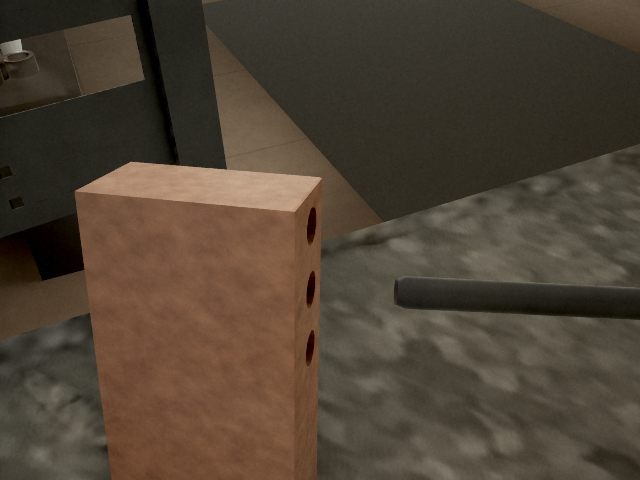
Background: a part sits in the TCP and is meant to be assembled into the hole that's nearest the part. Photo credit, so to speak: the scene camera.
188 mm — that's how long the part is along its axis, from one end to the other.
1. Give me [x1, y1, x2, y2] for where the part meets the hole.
[210, 100, 540, 430]
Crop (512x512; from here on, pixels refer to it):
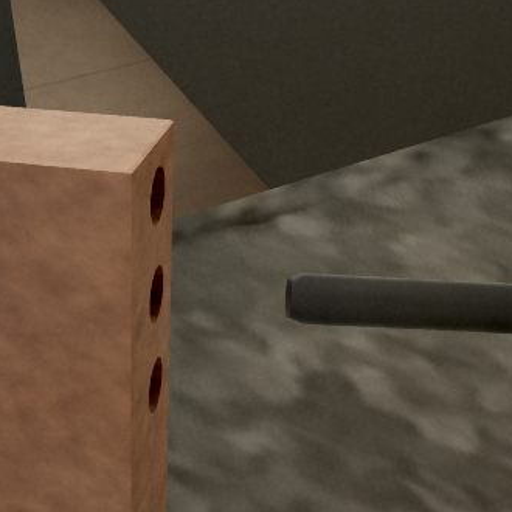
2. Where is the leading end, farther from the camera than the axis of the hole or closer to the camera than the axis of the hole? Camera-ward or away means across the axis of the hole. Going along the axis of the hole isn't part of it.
closer
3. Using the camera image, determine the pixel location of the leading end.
(288, 298)
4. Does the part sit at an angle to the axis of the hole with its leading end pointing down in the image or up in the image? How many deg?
4° down
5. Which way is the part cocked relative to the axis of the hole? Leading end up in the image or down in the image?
down
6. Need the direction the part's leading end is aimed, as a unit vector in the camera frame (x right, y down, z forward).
[-1.00, -0.05, -0.05]
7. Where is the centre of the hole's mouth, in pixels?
(156, 293)
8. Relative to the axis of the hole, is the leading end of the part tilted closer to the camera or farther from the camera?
closer
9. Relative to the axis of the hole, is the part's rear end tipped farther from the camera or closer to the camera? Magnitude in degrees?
14° farther
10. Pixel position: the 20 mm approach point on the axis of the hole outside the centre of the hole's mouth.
(288, 309)
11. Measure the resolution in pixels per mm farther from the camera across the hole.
1.4
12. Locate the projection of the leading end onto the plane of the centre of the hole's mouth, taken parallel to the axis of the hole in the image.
(155, 282)
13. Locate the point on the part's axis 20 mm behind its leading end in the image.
(423, 304)
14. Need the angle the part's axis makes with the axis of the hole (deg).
15
